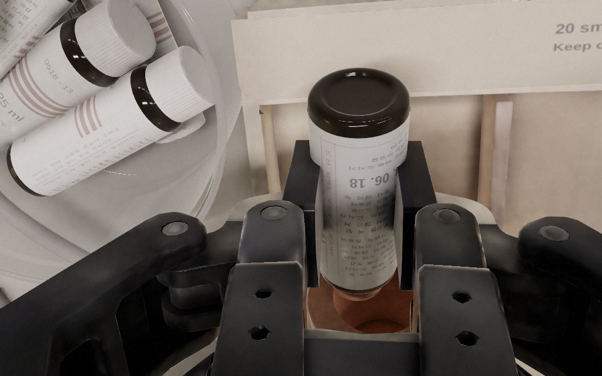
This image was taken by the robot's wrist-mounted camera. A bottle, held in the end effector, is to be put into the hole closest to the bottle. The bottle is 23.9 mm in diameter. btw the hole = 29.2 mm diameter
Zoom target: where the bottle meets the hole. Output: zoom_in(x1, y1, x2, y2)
zoom_in(230, 36, 570, 376)
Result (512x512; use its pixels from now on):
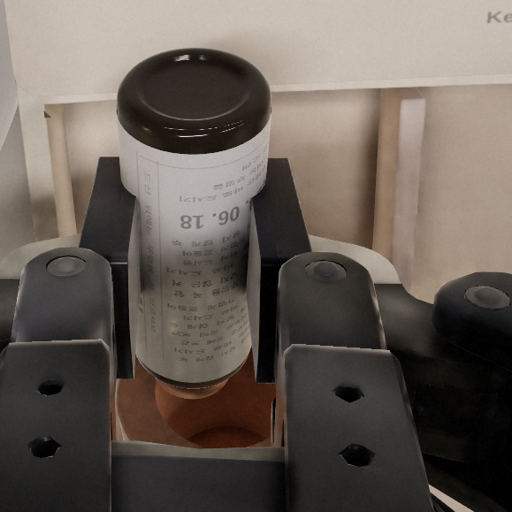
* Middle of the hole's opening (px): [224, 389]
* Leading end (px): [191, 366]
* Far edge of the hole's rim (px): [219, 335]
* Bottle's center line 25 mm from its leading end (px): [192, 285]
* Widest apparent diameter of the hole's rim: 140 px
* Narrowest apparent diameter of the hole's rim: 113 px
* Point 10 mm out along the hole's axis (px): [222, 360]
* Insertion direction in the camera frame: [0.12, 0.72, 0.68]
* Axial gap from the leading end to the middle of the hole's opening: 7.8 mm
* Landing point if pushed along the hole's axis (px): [193, 389]
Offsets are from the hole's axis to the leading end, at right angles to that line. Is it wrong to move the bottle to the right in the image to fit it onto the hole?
No
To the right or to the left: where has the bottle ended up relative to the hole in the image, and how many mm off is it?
To the left, 6.5 mm
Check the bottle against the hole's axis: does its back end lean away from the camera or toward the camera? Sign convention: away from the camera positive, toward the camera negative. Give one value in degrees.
0
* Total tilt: 3°
